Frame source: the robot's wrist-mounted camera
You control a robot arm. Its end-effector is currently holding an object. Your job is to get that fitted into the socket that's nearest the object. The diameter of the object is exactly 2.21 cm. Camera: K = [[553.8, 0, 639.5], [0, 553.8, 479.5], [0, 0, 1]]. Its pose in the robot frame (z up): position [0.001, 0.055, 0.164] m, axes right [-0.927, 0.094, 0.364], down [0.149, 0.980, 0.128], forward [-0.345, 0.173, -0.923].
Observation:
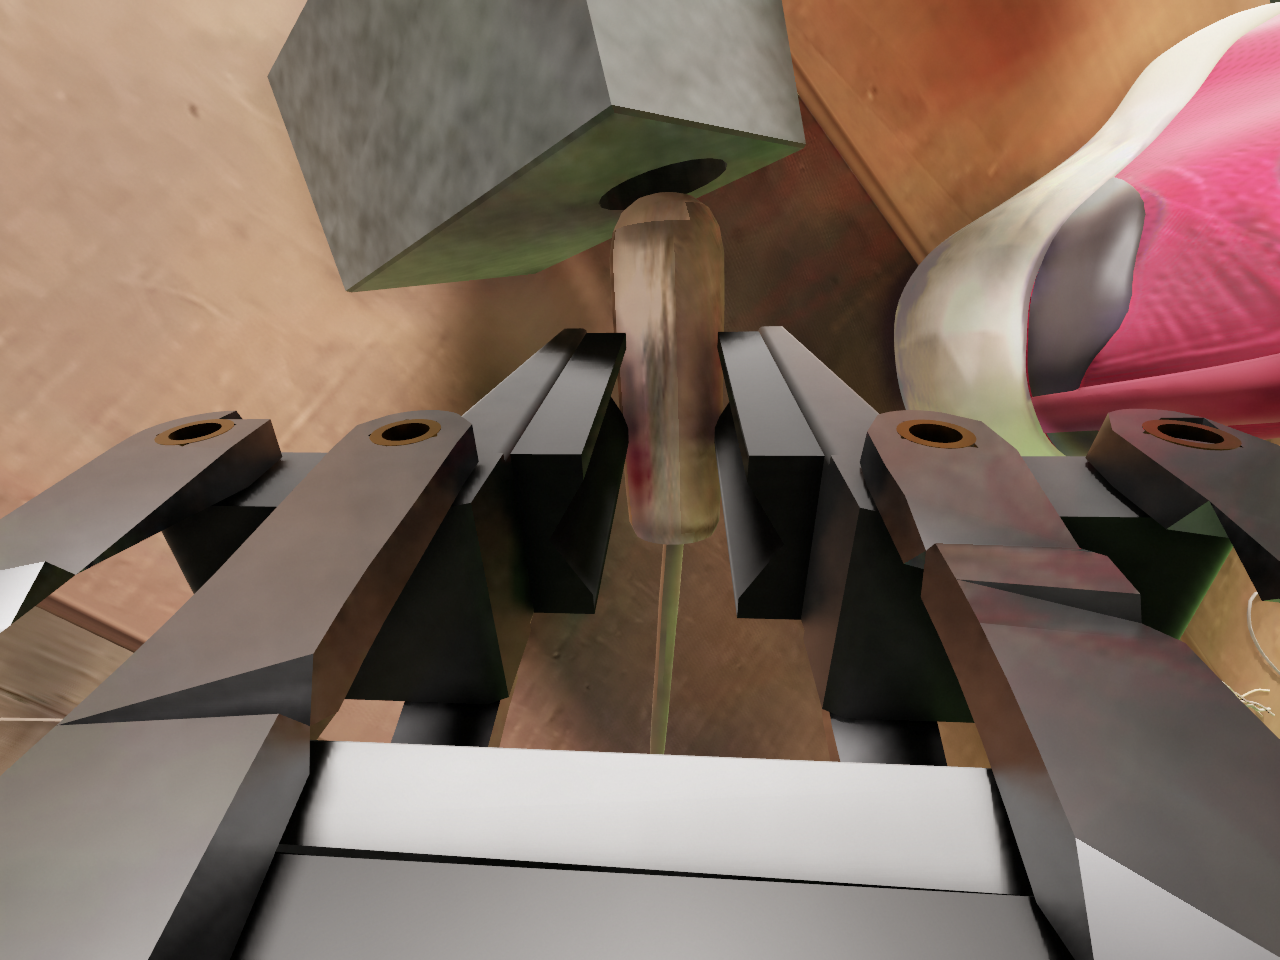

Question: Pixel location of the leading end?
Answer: (664, 196)

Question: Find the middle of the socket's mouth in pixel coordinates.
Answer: (662, 186)

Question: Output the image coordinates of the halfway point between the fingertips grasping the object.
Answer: (671, 390)

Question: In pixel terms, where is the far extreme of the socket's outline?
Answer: (665, 201)

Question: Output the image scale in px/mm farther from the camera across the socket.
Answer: 1.4

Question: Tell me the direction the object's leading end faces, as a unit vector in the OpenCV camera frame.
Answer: [-0.04, -0.97, -0.25]

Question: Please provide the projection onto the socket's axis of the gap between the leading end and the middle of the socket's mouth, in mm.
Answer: 1 mm

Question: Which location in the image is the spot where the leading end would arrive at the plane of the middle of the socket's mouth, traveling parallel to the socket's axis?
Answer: (663, 190)

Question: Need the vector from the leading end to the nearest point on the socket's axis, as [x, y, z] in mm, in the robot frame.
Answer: [1.5, 0.3, 2.9]

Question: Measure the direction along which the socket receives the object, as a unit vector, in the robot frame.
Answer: [0.17, -0.99, 0.00]

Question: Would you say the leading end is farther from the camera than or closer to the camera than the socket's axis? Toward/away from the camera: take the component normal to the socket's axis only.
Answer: farther

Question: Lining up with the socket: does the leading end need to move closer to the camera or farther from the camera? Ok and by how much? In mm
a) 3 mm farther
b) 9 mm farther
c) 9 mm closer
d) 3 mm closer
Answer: d

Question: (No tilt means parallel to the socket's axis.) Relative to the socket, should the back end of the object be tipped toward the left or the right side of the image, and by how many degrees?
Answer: Toward the right side, 12 degrees

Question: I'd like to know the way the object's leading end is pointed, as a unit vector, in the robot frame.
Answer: [-0.02, -1.00, 0.09]

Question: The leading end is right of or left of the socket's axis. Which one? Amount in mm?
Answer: 0 mm

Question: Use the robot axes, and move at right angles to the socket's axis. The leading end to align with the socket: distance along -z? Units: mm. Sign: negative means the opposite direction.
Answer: -3
